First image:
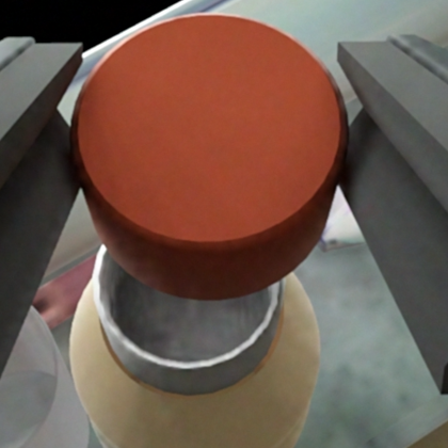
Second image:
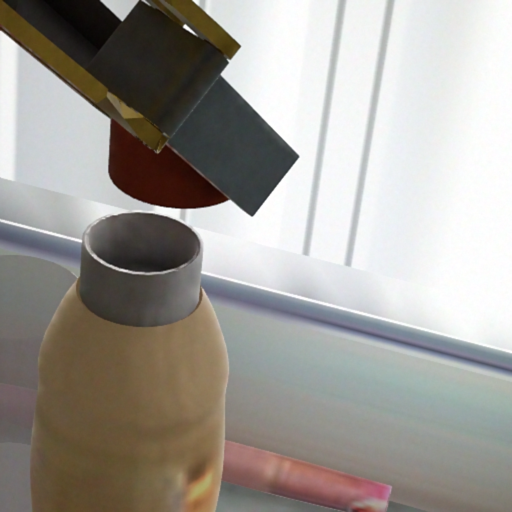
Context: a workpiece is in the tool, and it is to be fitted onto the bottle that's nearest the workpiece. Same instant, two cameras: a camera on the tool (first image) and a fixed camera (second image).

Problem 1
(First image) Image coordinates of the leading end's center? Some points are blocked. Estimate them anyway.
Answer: (209, 185)
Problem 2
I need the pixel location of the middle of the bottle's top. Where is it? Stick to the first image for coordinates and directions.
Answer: (188, 278)
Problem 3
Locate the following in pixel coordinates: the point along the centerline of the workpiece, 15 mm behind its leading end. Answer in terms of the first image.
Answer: (208, 139)
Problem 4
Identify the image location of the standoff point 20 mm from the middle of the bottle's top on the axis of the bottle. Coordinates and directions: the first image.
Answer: (185, 235)
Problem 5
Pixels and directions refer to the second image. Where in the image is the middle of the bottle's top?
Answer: (143, 241)
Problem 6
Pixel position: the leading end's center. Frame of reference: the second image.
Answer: (177, 172)
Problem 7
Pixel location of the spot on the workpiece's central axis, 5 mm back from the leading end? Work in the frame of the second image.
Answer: (178, 157)
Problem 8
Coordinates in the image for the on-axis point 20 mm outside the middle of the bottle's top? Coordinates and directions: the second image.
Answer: (147, 183)
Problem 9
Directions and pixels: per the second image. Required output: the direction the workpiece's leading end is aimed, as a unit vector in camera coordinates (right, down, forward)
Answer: [-0.09, 0.84, 0.54]
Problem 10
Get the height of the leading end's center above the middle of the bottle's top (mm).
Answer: 23.4
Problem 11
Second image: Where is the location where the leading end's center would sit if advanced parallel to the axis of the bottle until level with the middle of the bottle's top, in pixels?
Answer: (171, 240)
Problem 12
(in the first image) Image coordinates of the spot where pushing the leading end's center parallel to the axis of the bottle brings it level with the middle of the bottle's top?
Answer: (209, 241)
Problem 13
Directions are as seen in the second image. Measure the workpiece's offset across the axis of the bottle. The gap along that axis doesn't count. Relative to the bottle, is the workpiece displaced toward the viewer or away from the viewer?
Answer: Away from the viewer
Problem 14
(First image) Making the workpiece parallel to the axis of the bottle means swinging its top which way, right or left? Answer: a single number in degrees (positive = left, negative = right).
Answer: -1
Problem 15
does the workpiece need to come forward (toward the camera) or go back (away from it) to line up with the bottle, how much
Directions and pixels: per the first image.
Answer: forward, 7.4 mm
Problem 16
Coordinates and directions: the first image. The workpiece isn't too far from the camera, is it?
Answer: Yes, it is.
